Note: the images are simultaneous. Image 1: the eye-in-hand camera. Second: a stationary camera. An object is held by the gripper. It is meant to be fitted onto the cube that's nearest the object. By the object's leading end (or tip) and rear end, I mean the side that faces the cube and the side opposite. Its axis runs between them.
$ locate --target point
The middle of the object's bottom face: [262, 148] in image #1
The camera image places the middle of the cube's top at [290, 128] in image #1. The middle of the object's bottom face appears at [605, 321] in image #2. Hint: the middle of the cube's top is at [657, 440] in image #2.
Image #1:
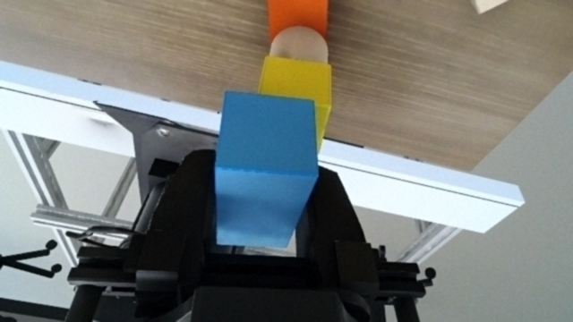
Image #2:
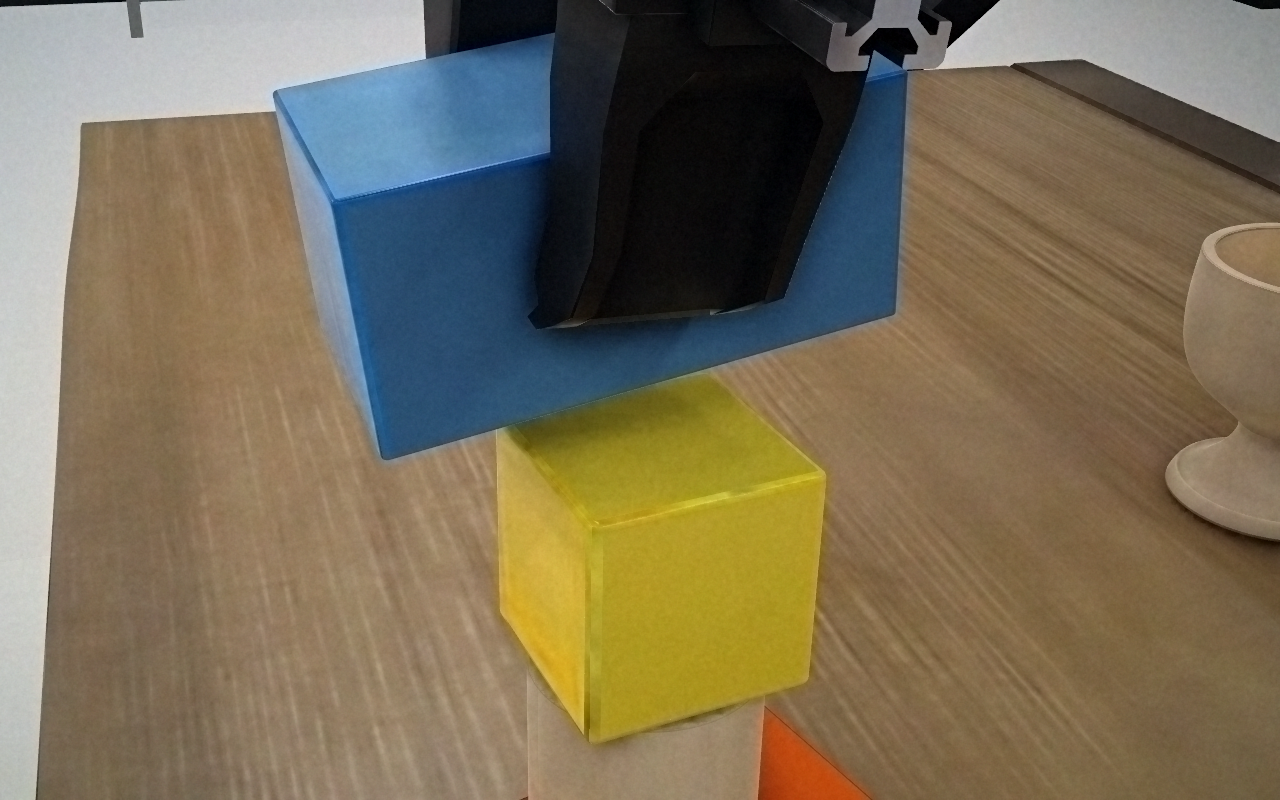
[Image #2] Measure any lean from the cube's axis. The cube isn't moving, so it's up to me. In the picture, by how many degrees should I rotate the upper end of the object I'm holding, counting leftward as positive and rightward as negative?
-5°

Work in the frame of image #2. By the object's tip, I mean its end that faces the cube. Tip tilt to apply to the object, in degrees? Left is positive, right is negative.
+5°

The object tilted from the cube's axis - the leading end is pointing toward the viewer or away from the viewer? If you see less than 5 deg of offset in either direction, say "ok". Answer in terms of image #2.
Away

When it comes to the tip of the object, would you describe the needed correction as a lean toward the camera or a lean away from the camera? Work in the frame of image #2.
Toward

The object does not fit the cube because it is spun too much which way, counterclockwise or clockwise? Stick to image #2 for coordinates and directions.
clockwise

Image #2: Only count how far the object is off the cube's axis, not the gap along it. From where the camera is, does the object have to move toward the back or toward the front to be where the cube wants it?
front

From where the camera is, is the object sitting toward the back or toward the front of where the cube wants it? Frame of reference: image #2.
back
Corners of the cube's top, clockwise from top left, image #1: [255, 95], [332, 105], [319, 156], [253, 148]
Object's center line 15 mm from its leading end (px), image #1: [260, 180]
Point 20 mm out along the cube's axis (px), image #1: [286, 164]
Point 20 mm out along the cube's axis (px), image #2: [661, 278]
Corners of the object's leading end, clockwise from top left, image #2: [320, 325], [781, 208], [900, 317], [382, 463]
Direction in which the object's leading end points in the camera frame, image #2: [0.06, 0.82, 0.57]
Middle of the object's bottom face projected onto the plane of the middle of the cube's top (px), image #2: [604, 407]
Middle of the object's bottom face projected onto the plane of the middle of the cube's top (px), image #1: [265, 128]
